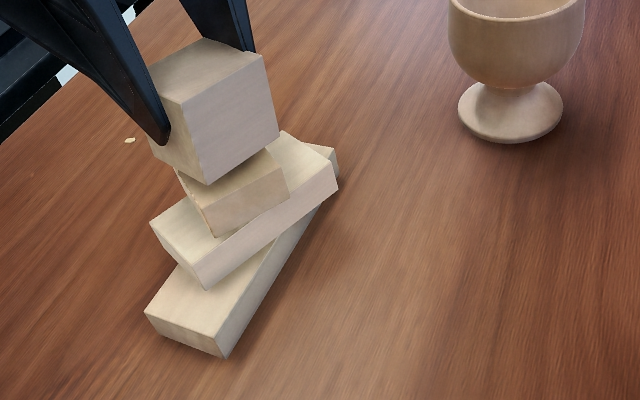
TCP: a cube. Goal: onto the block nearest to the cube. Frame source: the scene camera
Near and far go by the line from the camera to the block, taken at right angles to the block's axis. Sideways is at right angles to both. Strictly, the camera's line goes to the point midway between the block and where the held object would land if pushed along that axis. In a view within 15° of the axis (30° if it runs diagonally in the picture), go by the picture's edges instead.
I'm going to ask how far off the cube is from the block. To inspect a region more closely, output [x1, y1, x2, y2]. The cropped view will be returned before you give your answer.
[120, 50, 330, 260]
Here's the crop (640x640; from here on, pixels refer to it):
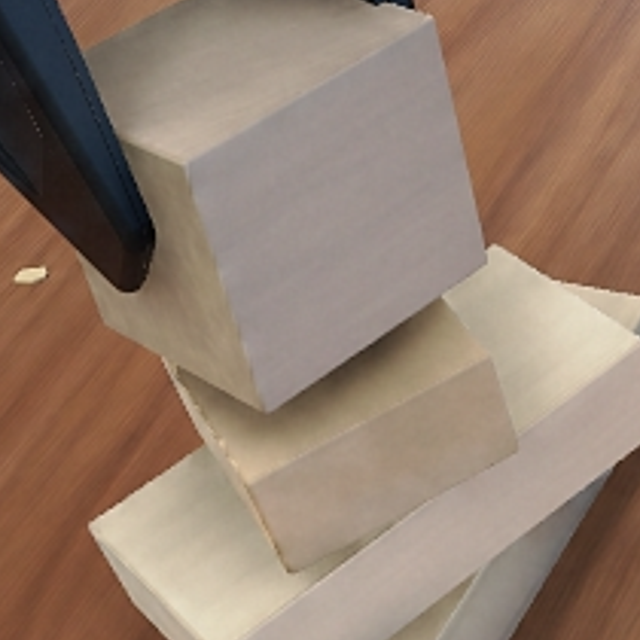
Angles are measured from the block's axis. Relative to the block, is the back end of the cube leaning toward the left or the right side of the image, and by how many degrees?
Toward the right side, 4.0 degrees
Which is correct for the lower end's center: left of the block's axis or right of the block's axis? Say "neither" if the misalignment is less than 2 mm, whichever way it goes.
neither
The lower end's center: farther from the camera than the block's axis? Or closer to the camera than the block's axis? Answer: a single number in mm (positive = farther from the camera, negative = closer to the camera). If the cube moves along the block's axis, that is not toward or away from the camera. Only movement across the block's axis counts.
0
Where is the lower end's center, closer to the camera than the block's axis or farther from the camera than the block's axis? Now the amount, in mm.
0 mm
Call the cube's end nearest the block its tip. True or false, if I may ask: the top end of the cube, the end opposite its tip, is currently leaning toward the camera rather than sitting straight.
False
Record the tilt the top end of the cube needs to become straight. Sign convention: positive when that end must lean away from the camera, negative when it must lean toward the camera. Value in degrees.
-6.3°
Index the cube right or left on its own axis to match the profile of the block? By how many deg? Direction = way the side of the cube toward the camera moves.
Left, 17.5 degrees
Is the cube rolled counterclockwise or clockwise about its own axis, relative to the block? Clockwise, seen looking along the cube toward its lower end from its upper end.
Counterclockwise
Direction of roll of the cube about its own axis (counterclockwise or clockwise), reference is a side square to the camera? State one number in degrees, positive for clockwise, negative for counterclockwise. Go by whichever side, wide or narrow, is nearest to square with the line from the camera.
-29.5
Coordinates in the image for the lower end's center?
[296, 296]
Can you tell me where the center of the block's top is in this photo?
[314, 342]
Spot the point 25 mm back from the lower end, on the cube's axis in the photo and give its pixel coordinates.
[228, 80]
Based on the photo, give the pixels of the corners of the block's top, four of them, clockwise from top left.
[146, 333], [377, 217], [493, 352], [243, 485]
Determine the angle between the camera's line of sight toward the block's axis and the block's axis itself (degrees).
50.9 degrees
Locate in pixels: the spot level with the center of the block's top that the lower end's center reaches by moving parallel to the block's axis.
[316, 344]
